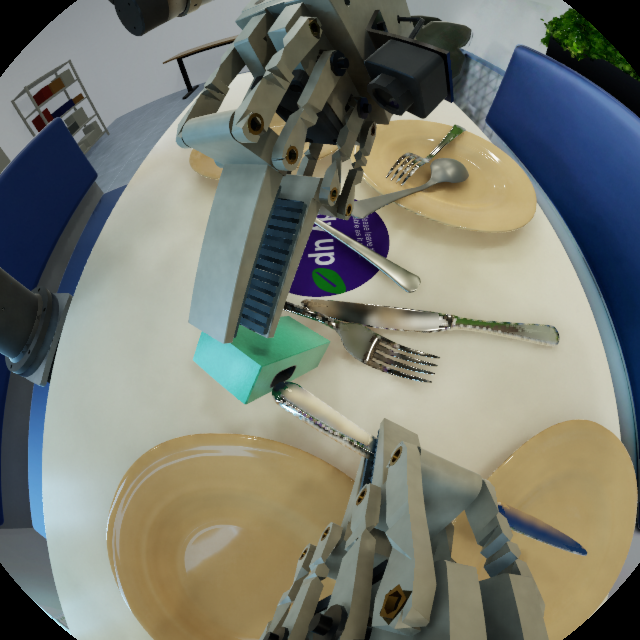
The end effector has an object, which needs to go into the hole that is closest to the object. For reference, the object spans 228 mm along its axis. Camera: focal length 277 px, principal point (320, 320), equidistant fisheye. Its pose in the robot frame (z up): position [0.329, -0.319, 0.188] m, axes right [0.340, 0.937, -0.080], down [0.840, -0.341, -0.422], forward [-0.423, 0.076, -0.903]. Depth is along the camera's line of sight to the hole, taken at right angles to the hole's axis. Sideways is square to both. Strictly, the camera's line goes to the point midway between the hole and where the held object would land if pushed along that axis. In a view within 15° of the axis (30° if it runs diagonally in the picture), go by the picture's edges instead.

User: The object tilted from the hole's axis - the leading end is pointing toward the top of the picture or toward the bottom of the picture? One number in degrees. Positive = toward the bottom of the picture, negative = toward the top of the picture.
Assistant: 0
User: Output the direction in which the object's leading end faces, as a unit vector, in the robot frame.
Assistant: [-0.81, -0.58, 0.01]
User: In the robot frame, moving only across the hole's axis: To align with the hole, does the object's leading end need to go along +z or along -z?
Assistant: -z
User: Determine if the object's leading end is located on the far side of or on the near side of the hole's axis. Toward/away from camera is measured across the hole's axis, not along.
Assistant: Near side
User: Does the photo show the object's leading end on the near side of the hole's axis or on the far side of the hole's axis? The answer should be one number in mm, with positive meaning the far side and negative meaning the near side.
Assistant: -3.4
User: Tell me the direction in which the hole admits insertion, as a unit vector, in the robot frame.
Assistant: [-0.81, -0.58, 0.00]
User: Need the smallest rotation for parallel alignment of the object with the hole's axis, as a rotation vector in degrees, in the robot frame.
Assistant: [0, 0, 0]
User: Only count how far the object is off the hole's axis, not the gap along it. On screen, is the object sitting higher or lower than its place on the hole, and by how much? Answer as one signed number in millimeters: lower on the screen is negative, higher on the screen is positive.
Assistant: -6.4 mm
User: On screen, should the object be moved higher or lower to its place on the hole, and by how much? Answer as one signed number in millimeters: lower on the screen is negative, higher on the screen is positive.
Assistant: +6.4 mm
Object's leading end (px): (276, 385)
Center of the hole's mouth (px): (284, 375)
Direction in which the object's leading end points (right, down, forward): [-0.82, -0.49, 0.29]
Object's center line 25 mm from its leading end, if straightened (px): (317, 414)
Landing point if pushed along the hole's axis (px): (275, 384)
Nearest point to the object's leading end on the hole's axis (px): (285, 376)
